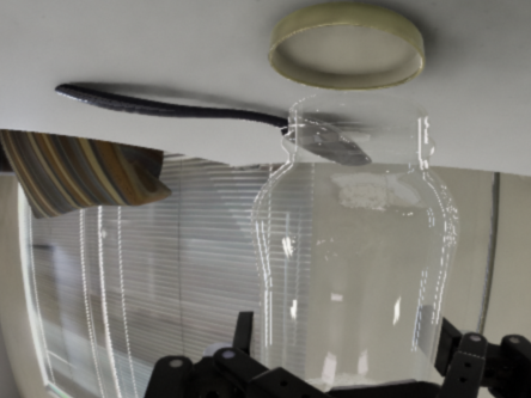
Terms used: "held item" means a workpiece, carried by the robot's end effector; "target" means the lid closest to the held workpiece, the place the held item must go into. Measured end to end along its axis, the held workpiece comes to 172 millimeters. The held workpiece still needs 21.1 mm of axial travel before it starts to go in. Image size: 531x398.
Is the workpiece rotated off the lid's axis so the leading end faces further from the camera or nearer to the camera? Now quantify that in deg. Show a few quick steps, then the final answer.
If it were straight, the workpiece would be seen about 72° from end-on
It's seen about 73° from end-on
Its tail end leans 73 - 72 = 1° further from the camera, so its leading end points nearer to the camera
Final answer: 1 degree nearer

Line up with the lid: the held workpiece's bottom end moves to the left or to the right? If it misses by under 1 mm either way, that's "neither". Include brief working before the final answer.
Leading end at (358, 112), lid at (346, 63)
Gap along the axis ≈ 21.1 mm
Pushed straight in, it lands at (358, 69)
Its miss has a component of 11.5 px to the right
Scale that way ≈ 2.33 px/mm
Offset = 11.5 / 2.33 = 4.9 mm
Final answer: left

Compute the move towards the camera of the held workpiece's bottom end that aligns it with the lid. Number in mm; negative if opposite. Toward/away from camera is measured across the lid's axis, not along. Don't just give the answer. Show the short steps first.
Leading end at (358, 112), lid at (346, 63)
Gap along the axis ≈ 21.1 mm
Pushed straight in, it lands at (358, 69)
Its miss has a component of 4.9 px further from the camera
Scale that way ≈ 0.96 px/mm
Offset = 4.9 / 0.96 = 5.1 mm
Final answer: +5.1

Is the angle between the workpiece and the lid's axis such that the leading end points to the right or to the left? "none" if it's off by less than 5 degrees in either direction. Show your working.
Leading end at (358, 112)
50 mm back along its center line: (357, 228)
If it were straight, that would be at (355, 228)
The difference has a component of 1.4 px to the right
At about 2.37 px/mm, that's 1.4 / 2.37 = 0.6 mm
Its tail end leans asin(0.6 / 50) = 1° that way, so its leading end points to the left
Final answer: none

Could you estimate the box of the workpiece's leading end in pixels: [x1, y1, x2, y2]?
[289, 88, 427, 128]

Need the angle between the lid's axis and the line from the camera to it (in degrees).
64

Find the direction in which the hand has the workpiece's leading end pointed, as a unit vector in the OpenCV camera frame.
[0.02, -0.98, -0.19]

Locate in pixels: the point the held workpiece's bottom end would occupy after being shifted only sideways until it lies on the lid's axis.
(346, 108)
